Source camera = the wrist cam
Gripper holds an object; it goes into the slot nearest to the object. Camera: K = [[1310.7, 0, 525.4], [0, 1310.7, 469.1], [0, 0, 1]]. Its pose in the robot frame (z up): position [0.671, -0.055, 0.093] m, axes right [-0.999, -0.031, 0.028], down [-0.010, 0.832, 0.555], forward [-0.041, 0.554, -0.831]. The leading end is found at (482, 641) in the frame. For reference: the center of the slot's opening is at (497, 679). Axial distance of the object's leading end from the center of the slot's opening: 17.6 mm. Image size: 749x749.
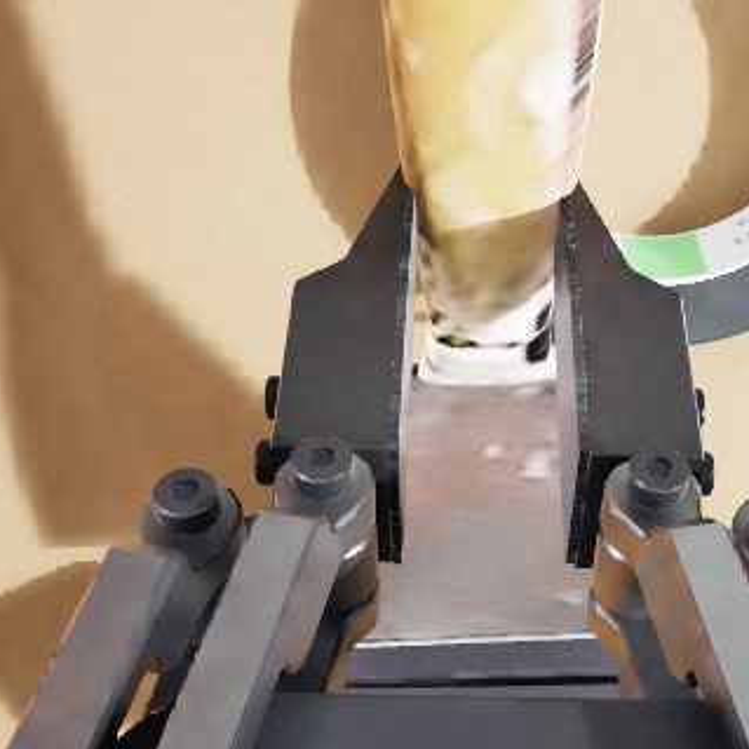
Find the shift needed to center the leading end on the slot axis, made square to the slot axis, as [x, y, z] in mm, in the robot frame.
[-3.4, -0.6, -2.4]
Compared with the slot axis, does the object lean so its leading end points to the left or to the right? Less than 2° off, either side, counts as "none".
none
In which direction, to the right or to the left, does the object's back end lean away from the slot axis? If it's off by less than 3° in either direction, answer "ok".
ok
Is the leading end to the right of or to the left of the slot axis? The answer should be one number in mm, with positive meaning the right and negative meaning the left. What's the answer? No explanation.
-3.3
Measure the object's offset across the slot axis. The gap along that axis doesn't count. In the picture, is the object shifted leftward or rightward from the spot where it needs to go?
It's shifted leftward.
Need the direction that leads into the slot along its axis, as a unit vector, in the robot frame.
[0.00, 0.97, -0.24]
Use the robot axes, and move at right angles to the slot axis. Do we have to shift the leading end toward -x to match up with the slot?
Yes
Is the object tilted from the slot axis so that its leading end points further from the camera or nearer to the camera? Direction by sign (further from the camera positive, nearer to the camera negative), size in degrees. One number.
1
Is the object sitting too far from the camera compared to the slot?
No
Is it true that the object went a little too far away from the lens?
No
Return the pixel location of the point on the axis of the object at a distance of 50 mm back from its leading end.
(481, 478)
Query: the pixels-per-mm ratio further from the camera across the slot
4.0
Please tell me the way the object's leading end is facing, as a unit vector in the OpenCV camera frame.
[-0.02, 0.66, 0.75]
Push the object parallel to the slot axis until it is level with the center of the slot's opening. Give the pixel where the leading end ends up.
(481, 690)
